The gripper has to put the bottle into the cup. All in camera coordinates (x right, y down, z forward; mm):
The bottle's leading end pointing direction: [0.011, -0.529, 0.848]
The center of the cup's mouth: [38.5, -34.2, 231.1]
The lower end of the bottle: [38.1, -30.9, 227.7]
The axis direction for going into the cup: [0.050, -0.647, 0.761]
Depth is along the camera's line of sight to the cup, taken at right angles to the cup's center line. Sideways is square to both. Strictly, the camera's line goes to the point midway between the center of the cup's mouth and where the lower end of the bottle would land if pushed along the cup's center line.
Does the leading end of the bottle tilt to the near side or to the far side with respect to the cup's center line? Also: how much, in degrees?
Far side, 8 degrees

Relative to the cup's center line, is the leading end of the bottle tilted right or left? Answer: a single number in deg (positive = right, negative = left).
-4

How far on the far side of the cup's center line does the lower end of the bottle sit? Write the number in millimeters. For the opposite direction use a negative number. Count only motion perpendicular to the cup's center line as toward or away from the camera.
0
